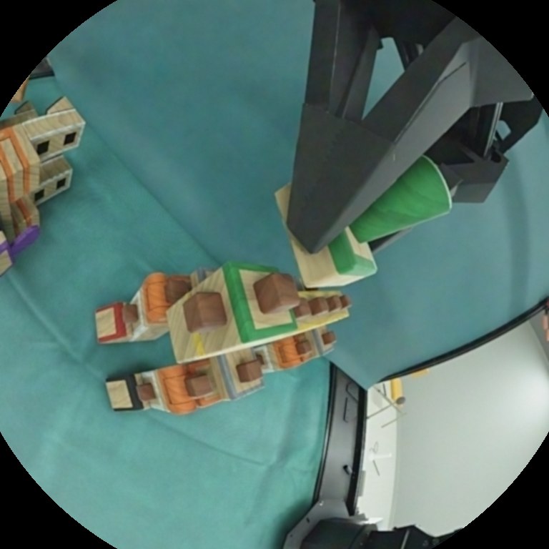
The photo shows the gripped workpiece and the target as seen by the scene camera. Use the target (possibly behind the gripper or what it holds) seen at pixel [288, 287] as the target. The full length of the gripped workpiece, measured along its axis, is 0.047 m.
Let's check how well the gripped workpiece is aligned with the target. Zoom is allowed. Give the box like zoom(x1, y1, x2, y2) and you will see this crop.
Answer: zoom(170, 100, 450, 380)
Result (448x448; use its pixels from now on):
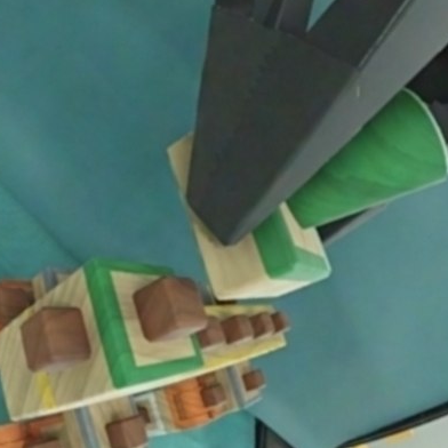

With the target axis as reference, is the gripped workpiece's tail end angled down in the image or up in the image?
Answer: Down

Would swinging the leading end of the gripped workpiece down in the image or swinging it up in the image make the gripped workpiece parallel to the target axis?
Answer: Down

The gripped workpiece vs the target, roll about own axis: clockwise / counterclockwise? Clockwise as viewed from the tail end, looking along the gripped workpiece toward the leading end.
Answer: Counterclockwise

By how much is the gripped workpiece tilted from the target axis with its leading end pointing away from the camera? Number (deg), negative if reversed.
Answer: 1

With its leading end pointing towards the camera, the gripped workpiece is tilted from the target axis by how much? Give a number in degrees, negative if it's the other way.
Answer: -1

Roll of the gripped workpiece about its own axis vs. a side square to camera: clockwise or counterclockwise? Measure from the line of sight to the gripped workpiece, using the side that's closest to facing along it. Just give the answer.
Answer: Clockwise
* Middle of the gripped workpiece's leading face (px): (225, 230)
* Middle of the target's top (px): (189, 299)
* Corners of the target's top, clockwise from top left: (165, 273), (195, 276), (212, 323), (182, 325)
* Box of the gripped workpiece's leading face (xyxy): [161, 148, 274, 301]
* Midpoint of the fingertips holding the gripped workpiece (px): (242, 232)
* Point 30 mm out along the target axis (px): (303, 240)
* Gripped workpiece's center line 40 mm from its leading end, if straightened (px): (389, 134)
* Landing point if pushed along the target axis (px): (170, 262)
